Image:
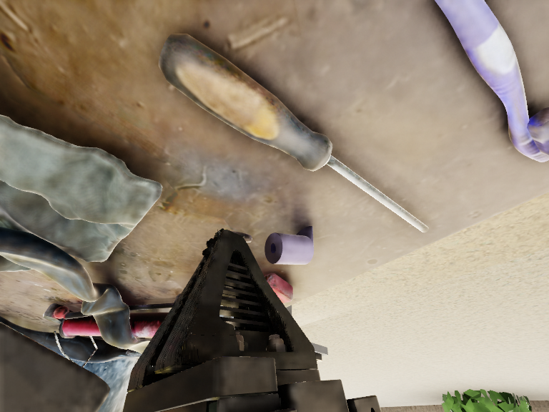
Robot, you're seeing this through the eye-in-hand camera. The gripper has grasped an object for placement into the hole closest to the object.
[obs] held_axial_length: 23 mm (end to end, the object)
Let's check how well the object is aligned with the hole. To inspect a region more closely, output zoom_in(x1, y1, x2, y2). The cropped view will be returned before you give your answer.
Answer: zoom_in(220, 190, 320, 290)
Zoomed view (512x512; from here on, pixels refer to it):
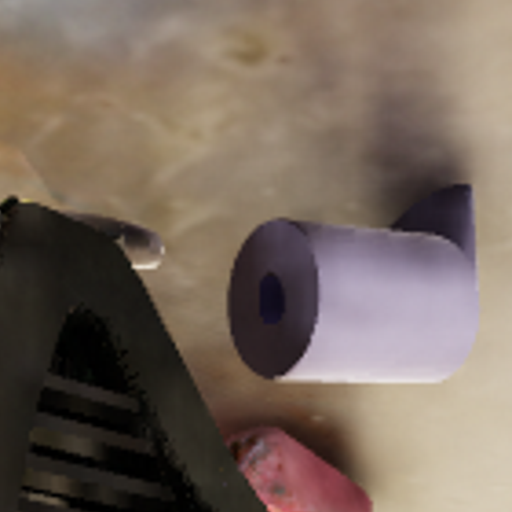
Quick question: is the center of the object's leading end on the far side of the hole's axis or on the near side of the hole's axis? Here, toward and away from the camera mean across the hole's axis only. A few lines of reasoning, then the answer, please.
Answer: Leading end at (158, 248), hole at (271, 297)
Gap along the axis ≈ 17.9 mm
Pushed straight in, it lands at (268, 258)
Its miss has a component of 6.2 px to the far side
Scale that way ≈ 4.24 px/mm
Offset = 6.2 / 4.24 = 1.5 mm
So: far side
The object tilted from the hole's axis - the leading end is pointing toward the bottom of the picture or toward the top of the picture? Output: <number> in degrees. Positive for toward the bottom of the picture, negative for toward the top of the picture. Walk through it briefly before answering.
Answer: Leading end at (158, 248)
10 mm back along its center line: (97, 243)
If it were straight, that would be at (90, 242)
The difference has a component of 0.2 px toward the bottom of the picture
At about 8.05 px/mm, that's 0.2 / 8.05 = 0.0 mm
Its tail end leans asin(0.0 / 10) = 0° that way
So: 0
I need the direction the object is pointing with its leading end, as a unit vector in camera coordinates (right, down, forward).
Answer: [0.71, 0.16, 0.69]
